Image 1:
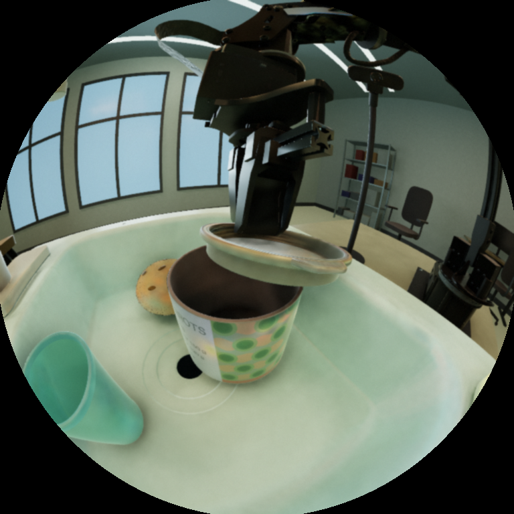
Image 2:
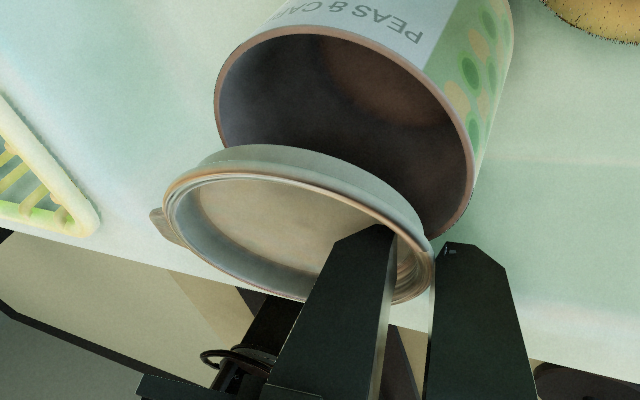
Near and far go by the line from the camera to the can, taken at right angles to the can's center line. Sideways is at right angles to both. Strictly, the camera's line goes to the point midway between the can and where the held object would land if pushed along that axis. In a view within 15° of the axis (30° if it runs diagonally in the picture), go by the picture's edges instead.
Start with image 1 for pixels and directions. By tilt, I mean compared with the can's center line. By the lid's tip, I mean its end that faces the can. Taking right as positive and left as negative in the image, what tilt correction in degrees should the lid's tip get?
5°
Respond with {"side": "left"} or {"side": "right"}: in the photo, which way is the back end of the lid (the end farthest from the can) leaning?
{"side": "right"}
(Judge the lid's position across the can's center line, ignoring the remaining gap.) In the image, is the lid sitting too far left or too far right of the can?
Right
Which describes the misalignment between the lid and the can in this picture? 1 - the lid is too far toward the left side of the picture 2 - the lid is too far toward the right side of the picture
2
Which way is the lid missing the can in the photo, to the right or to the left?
It's missing it to the right.
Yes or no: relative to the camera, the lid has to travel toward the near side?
Yes
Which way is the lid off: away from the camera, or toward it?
away
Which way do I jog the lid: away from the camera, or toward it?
toward
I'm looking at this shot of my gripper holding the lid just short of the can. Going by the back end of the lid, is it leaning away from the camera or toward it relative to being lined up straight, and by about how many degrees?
Away from the camera, 12°
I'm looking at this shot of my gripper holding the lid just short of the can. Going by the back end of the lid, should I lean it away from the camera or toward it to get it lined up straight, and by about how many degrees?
Toward the camera, 12°
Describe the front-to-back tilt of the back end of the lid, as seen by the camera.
Leaning away from the camera
